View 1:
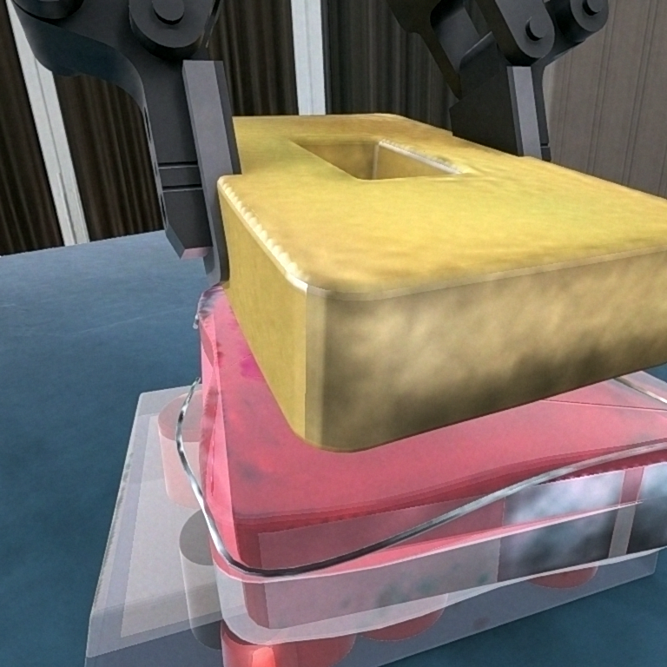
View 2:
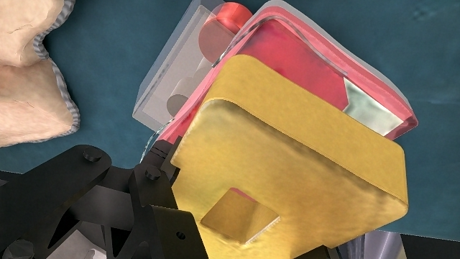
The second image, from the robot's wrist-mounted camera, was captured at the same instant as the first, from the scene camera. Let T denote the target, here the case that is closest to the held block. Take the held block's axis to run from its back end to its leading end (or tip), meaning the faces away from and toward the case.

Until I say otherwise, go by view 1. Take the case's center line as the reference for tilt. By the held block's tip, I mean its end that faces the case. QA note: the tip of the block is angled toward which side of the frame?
Left
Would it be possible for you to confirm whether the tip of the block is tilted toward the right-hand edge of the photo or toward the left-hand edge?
It is tilted toward the left-hand edge.
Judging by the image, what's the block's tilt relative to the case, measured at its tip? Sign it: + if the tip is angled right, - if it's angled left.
-5°
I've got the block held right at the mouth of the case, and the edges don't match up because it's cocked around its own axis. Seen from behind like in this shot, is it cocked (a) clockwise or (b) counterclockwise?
b
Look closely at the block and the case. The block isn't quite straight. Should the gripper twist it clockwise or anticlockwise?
clockwise
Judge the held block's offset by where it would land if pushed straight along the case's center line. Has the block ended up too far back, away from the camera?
Yes
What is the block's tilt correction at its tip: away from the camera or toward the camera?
The tip needs 11° toward the camera.
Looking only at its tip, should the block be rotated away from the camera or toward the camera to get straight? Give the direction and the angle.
Toward the camera, 11°
